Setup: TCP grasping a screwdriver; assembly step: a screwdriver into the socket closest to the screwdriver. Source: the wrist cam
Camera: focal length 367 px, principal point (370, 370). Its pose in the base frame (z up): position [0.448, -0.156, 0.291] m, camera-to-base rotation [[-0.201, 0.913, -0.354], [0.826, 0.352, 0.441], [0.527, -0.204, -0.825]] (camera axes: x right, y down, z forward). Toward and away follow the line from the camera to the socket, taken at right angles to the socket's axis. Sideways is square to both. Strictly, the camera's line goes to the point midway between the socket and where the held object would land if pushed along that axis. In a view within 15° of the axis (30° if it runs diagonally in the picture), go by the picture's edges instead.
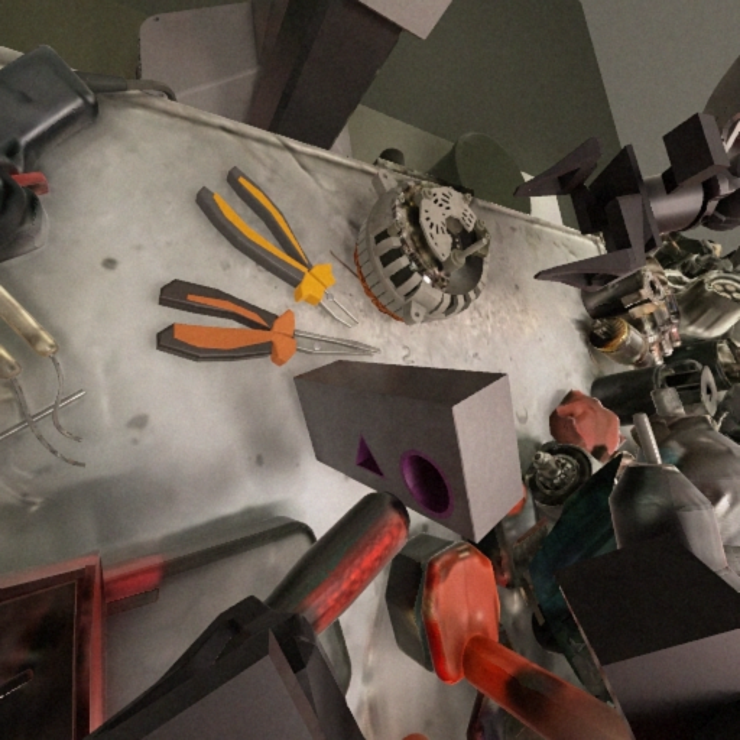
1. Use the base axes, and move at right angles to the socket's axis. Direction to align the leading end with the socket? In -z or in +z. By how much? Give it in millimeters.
2.6 mm +z
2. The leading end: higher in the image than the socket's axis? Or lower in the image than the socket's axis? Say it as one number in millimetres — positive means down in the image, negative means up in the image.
+0.5
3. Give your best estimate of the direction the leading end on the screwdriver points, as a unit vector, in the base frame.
[-0.74, 0.66, -0.11]
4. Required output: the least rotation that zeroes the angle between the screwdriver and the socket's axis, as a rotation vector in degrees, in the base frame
[5, 4, -8]
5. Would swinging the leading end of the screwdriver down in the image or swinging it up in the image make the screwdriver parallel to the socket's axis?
Down
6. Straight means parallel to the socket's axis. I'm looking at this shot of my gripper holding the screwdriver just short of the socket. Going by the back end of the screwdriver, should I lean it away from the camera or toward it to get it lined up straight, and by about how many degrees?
Away from the camera, 2°
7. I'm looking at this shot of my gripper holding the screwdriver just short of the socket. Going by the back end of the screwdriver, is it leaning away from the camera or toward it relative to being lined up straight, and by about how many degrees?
Toward the camera, 2°
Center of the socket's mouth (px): (425, 484)
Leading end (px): (394, 507)
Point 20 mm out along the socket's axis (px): (398, 503)
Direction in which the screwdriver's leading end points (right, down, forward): [0.64, -0.43, 0.64]
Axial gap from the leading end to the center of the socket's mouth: 21.7 mm
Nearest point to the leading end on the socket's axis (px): (396, 505)
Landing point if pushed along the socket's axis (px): (423, 486)
